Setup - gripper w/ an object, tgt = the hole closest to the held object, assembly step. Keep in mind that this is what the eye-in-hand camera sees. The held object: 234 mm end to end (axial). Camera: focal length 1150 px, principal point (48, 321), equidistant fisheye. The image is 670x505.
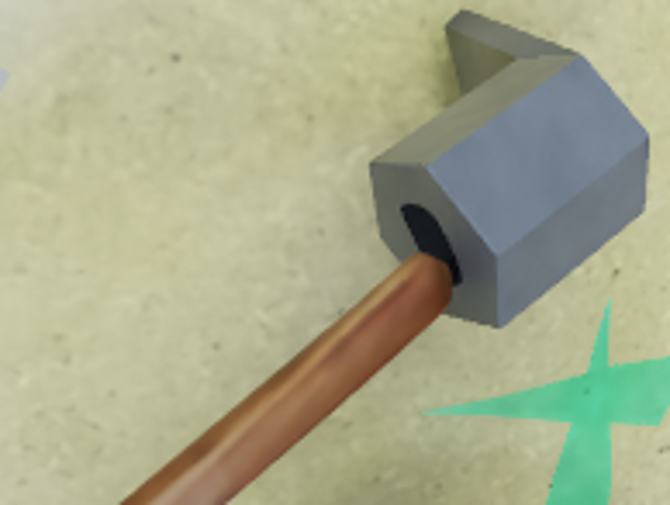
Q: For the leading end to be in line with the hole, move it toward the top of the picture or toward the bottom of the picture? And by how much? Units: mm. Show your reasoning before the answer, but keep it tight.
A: Leading end at (445, 267), hole at (433, 245)
Gap along the axis ≈ 0.6 mm
Pushed straight in, it lands at (447, 266)
Its miss has a component of 25.0 px toward the bottom of the picture
Scale that way ≈ 5.69 px/mm
Offset = 25.0 / 5.69 = 4.4 mm
Answer: Up, 4.4 mm
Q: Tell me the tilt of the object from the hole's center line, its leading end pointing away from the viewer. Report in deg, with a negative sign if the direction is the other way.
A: +7
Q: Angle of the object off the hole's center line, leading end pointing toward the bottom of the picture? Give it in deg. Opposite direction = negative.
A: -4
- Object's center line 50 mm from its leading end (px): (244, 445)
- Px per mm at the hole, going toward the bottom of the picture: 5.7
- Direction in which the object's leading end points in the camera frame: [0.77, -0.58, 0.27]
